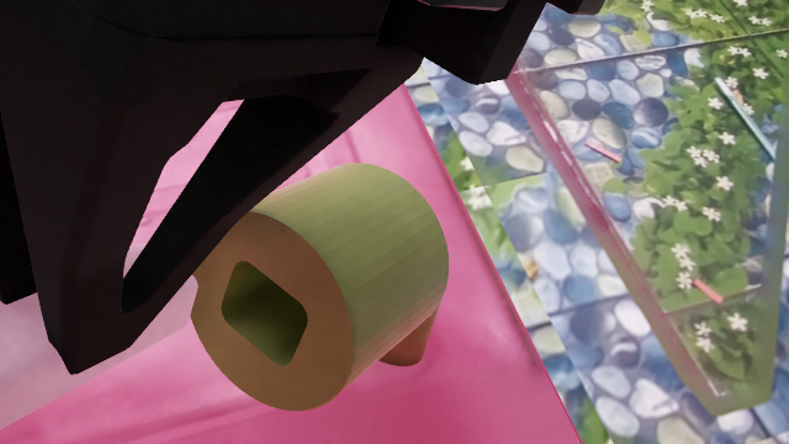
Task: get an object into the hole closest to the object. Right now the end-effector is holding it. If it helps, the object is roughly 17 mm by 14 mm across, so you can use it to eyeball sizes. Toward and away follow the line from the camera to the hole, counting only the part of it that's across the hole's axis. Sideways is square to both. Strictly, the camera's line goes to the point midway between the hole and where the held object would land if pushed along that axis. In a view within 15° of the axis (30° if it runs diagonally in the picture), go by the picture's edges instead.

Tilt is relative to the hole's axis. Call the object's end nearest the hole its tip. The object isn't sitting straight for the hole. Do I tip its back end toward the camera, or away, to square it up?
Away
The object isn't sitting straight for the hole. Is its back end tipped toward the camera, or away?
Toward
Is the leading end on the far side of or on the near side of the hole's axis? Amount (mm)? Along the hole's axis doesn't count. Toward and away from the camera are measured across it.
far side, 3.9 mm
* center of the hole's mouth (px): (262, 313)
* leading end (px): (169, 282)
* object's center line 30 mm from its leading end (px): (43, 342)
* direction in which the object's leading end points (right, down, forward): [0.48, -0.28, 0.83]
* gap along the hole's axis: 14.8 mm
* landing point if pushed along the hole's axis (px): (219, 258)
